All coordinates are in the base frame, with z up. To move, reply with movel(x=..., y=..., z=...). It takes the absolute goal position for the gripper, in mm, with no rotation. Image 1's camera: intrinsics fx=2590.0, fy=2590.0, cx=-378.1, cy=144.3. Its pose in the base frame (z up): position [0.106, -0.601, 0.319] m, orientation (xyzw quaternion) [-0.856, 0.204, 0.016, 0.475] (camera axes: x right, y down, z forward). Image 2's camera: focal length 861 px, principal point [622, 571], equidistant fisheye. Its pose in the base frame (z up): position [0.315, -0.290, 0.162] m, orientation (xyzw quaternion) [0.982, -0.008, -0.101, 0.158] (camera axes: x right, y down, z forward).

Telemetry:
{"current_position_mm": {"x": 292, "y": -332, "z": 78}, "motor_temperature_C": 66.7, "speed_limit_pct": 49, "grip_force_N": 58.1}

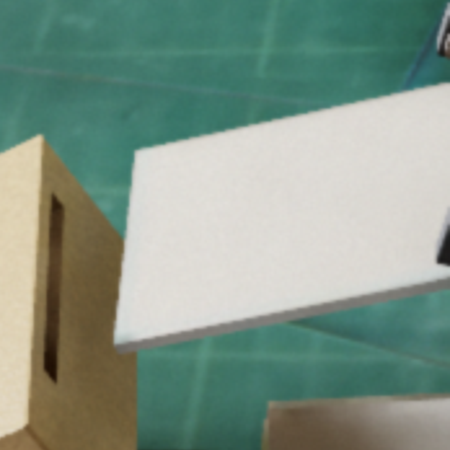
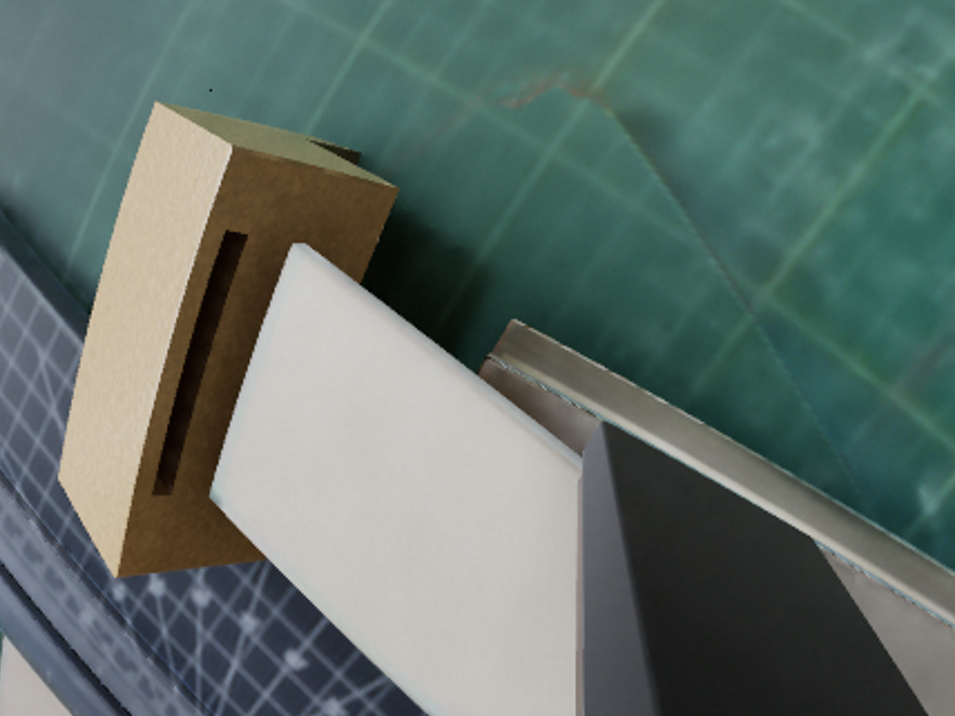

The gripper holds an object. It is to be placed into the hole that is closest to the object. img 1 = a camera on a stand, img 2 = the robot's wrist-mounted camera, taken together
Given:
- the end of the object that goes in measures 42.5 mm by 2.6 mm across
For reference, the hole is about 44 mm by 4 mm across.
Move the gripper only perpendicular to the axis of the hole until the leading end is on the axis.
movel(x=289, y=-335, z=80)

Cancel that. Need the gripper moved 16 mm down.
movel(x=292, y=-332, z=62)
